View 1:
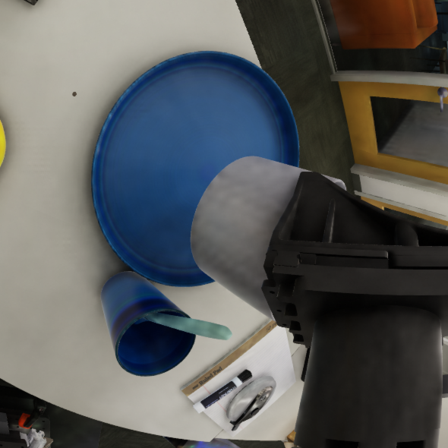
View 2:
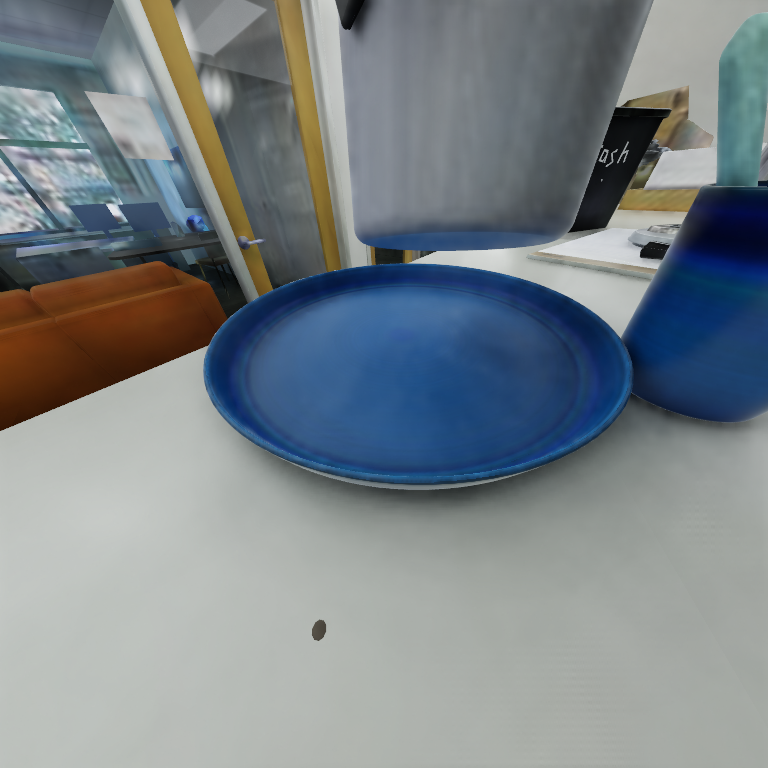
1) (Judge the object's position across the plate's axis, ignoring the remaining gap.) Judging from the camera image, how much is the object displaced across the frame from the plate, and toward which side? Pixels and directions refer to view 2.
28 mm toward the right

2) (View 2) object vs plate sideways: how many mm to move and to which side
28 mm, left

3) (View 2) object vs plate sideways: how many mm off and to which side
28 mm, right

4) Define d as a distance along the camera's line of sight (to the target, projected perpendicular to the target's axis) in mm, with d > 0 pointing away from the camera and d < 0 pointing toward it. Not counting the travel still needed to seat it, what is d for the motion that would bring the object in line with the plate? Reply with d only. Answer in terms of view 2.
-9

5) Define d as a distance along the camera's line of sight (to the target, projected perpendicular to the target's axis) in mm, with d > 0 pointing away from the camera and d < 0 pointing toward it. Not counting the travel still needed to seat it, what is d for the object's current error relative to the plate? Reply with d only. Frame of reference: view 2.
9

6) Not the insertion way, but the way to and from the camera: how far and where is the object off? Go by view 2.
9 mm too far from the camera

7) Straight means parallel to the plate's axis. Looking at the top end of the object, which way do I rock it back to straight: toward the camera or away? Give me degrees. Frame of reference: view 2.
Toward the camera, 15°

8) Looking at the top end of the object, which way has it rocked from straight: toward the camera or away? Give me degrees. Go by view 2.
Away from the camera, 15°

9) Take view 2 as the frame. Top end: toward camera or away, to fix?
toward
